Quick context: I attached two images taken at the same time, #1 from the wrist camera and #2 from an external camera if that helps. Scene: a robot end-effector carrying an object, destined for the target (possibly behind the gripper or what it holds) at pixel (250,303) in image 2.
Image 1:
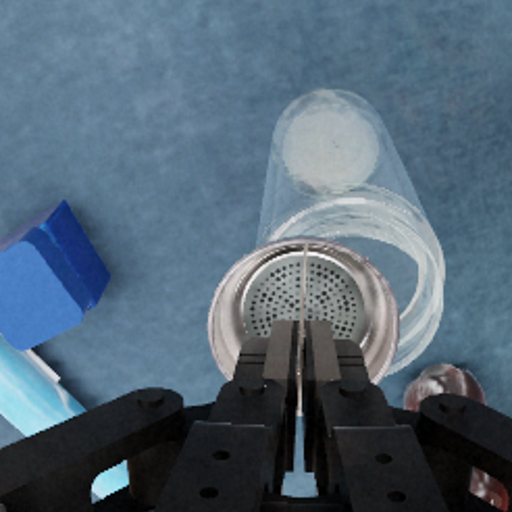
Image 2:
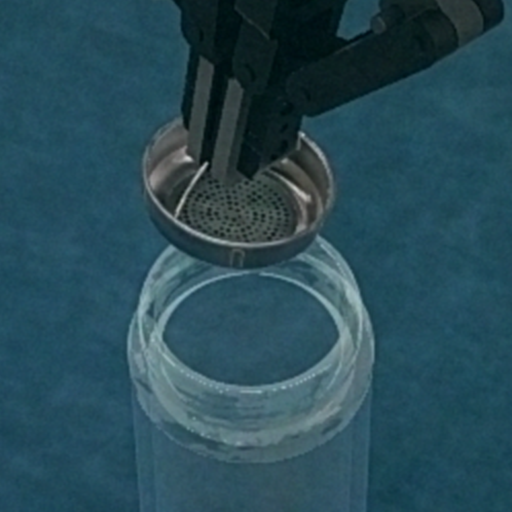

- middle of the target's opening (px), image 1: (353, 311)
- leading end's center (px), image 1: (303, 313)
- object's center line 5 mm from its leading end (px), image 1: (303, 319)
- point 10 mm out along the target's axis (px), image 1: (355, 329)
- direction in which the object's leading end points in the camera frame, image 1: [0.01, -0.34, 0.94]
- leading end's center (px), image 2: (231, 214)
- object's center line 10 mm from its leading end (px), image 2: (236, 188)
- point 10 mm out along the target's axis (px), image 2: (250, 281)
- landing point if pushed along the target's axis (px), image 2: (232, 248)
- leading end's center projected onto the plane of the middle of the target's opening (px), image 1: (303, 286)
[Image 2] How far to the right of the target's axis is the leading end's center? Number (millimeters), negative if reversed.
-4.7
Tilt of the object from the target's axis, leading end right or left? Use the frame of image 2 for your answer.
left
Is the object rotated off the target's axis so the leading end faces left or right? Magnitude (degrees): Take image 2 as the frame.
left, 8°
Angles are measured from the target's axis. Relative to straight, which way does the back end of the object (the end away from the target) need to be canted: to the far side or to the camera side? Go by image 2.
Camera side
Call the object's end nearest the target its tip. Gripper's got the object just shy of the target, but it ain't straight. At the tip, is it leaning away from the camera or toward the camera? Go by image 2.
Toward
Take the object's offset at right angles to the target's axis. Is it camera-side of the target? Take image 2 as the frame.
No.
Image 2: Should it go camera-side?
Yes.
